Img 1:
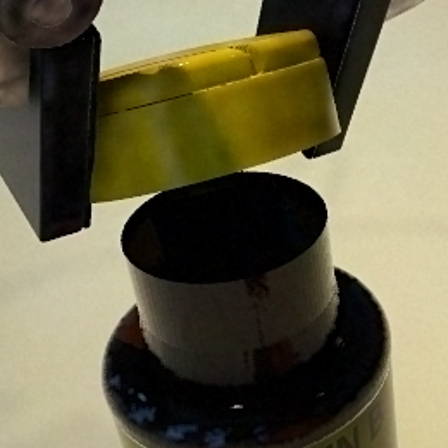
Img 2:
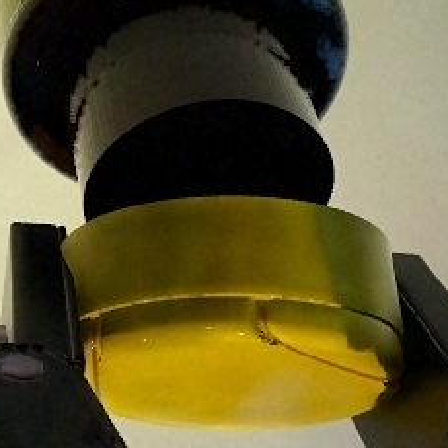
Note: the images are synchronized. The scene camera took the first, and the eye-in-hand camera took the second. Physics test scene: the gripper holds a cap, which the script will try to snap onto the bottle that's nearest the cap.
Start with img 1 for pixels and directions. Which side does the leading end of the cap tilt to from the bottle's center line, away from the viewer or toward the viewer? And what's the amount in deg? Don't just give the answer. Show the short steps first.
If it were straight, the cap would be seen about 62° from end-on
It's seen about 85° from end-on
Its tail end leans 85 - 62 = 23° away from the viewer, so its leading end points toward the viewer
So: Toward, 23°

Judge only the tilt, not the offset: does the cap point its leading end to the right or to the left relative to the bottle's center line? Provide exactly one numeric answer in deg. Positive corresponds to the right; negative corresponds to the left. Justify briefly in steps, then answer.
Leading end at (215, 163)
10 mm back along its center line: (195, 99)
If it were straight, that would be at (204, 103)
The difference has a component of 7.6 px to the left
At about 6.93 px/mm, that's 7.6 / 6.93 = 1.1 mm
Its tail end leans asin(1.1 / 10) = 6° that way, so its leading end points to the right
So: +6
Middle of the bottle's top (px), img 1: (225, 222)
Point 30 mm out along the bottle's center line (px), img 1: (192, 43)
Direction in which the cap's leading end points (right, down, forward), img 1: [0.24, 0.94, 0.23]
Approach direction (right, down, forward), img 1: [0.03, 0.82, 0.57]
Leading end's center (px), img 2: (221, 257)
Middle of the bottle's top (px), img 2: (207, 194)
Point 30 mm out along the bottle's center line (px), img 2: (258, 385)
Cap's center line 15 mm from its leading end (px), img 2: (226, 378)
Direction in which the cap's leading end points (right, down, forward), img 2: [0.06, -0.89, 0.45]
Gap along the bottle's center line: 10.5 mm
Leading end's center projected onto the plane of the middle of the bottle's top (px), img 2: (205, 196)
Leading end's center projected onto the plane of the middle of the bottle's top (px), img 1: (226, 221)
